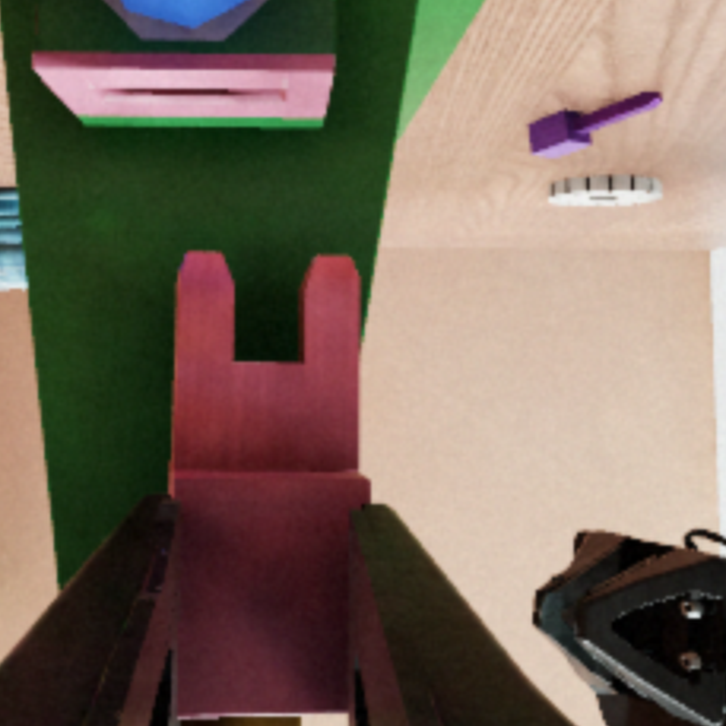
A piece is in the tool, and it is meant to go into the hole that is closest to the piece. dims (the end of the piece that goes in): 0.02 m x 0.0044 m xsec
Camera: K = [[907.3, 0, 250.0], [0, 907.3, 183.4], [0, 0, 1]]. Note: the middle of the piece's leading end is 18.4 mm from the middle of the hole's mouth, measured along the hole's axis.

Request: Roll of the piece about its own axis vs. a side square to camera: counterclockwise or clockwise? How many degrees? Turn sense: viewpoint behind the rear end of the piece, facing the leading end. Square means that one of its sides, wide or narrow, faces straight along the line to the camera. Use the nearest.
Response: clockwise, 7°

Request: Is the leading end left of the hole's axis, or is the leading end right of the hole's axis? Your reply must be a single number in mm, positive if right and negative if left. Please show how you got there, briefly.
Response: Leading end at x=268, y=254, hole at x=191, y=96
Gap along the axis ≈ 18.4 mm
Pushed straight in, it lands at x=270, y=95
Its miss has a component of 79.7 px right
Scale that way ≈ 8.64 px/mm
Offset = 79.7 / 8.64 = 9.2 mm
=> 9.2

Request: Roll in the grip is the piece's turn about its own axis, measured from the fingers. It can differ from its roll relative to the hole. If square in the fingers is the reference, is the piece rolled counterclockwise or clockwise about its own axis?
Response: clockwise

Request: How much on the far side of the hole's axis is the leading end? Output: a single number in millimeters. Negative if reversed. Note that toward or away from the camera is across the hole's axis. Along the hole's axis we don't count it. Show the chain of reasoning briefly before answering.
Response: Leading end at x=268, y=254, hole at x=191, y=96
Gap along the axis ≈ 18.4 mm
Pushed straight in, it lands at x=270, y=95
Its miss has a component of 2.6 px toward the camera
Scale that way ≈ 2.23 px/mm
Offset = 2.6 / 2.23 = 1.2 mm
=> -1.2

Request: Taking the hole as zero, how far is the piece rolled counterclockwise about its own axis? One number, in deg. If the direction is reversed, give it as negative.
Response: -8
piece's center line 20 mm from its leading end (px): x=265, y=439
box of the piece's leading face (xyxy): [180, 250, 356, 258]
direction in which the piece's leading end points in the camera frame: [0.02, -0.98, 0.17]
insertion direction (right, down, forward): [0.02, -0.99, 0.16]
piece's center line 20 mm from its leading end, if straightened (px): x=264, y=439
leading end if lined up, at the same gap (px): x=186, y=253
